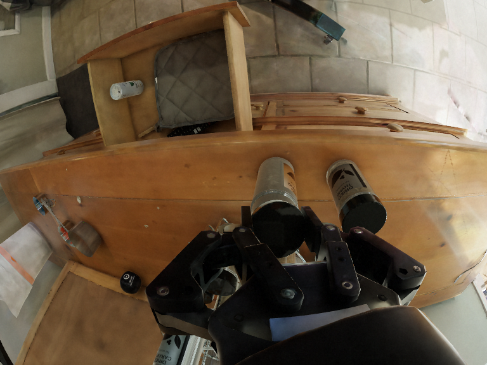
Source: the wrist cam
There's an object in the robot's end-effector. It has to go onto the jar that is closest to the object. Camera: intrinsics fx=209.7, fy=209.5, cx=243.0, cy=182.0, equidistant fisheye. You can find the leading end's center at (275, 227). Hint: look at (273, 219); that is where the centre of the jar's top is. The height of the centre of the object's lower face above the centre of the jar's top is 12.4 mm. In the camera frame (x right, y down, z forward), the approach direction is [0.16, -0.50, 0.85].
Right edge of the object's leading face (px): (302, 227)
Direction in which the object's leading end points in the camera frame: [-0.03, 0.00, 1.00]
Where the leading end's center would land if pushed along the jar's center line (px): (276, 217)
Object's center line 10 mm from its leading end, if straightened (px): (275, 236)

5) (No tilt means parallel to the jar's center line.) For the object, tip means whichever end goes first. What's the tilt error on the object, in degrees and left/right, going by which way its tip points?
11° left

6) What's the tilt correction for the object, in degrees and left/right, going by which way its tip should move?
11° right

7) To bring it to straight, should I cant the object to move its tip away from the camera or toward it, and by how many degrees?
Tip toward the camera, 30°

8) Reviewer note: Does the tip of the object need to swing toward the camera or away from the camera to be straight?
The tip needs to swing 30° toward the camera.

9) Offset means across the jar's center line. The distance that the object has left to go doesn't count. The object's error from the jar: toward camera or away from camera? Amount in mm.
Toward camera, 3 mm.

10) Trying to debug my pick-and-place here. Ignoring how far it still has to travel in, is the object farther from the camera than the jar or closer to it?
Closer
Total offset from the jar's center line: 3 mm
